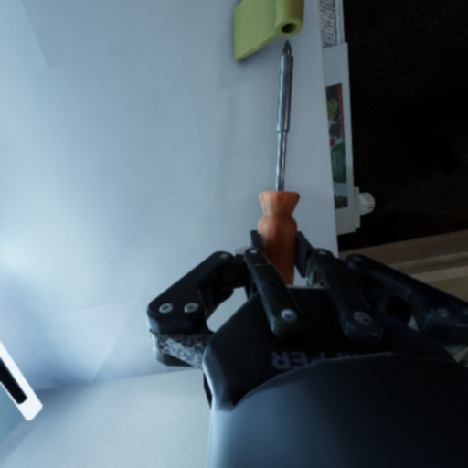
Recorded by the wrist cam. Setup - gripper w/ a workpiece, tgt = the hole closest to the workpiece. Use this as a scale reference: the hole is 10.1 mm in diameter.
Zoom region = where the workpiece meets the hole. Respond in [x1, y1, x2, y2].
[230, 10, 340, 120]
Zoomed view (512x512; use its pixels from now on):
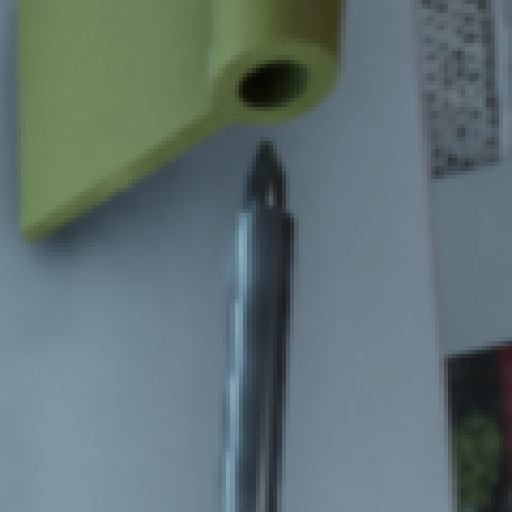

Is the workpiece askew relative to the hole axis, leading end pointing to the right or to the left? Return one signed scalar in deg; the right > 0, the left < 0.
0

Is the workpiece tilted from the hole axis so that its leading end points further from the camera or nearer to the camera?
further

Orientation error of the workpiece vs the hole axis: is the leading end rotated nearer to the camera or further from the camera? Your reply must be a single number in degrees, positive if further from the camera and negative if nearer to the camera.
7
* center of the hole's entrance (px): (273, 85)
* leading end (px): (266, 141)
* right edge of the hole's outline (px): (310, 79)
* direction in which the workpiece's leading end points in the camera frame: [0.02, -0.99, -0.16]
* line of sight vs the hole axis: 62°
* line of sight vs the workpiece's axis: 56°
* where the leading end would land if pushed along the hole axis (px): (269, 87)
